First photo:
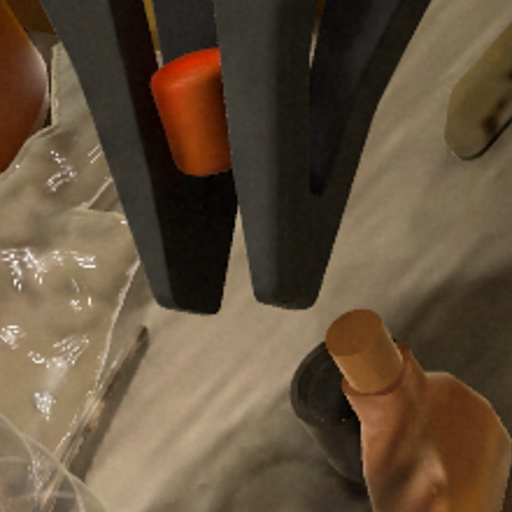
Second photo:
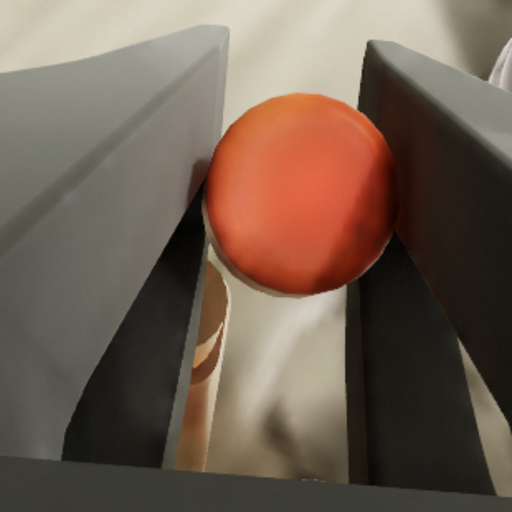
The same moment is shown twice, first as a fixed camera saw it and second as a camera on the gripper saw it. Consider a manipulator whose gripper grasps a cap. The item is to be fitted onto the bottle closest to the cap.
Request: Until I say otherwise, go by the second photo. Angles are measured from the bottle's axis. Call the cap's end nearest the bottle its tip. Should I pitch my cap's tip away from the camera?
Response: No.
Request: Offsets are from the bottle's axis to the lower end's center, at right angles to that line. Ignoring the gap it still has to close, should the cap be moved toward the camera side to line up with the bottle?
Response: No
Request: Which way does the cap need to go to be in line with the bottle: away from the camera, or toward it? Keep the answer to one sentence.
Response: It needs to go away from the camera.
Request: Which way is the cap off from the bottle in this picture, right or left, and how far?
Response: Right, 6.0 mm
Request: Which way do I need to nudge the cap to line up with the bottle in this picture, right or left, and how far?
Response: Left, 6.0 mm
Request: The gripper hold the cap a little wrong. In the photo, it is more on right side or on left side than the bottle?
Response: Right side
